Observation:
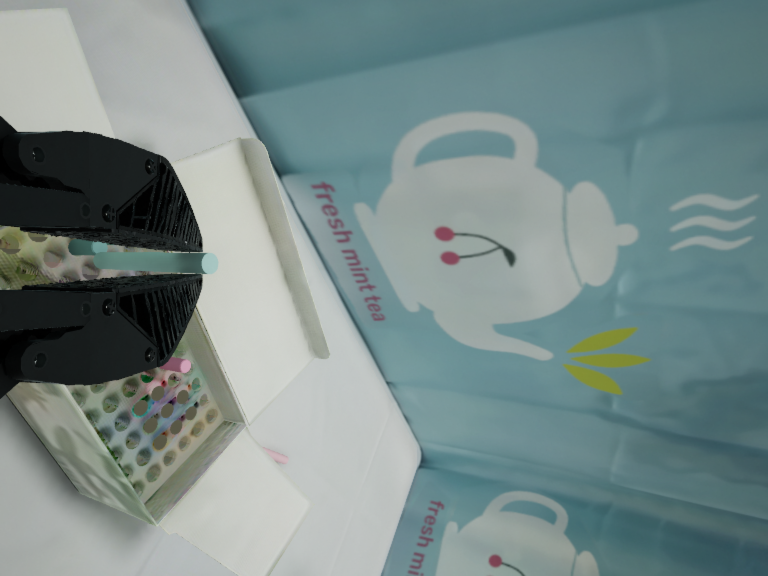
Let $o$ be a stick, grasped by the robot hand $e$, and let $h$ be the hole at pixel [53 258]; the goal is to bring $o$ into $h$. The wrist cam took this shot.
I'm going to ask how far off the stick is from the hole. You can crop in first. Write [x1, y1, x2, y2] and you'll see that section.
[0, 190, 160, 350]
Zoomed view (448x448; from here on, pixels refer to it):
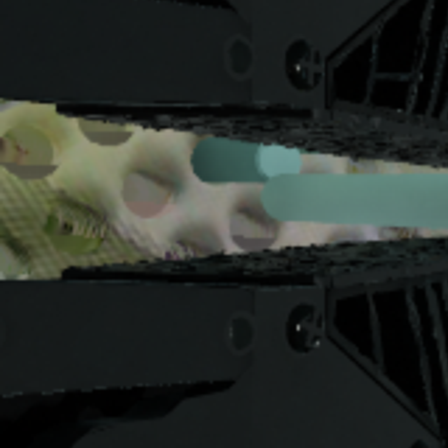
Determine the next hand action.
Shift the stick 0.007 m to the near side. Then guide it straight in.
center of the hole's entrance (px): (150, 193)
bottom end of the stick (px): (282, 197)
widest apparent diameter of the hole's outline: 57 px
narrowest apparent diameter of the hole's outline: 51 px
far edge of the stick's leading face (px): (306, 198)
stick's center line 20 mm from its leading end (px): (360, 199)
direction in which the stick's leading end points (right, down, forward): [-0.89, -0.04, 0.45]
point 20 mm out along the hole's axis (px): (217, 195)
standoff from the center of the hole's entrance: 0.026 m
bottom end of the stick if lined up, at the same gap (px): (237, 195)
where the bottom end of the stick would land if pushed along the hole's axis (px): (195, 194)
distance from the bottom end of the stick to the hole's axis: 0.007 m
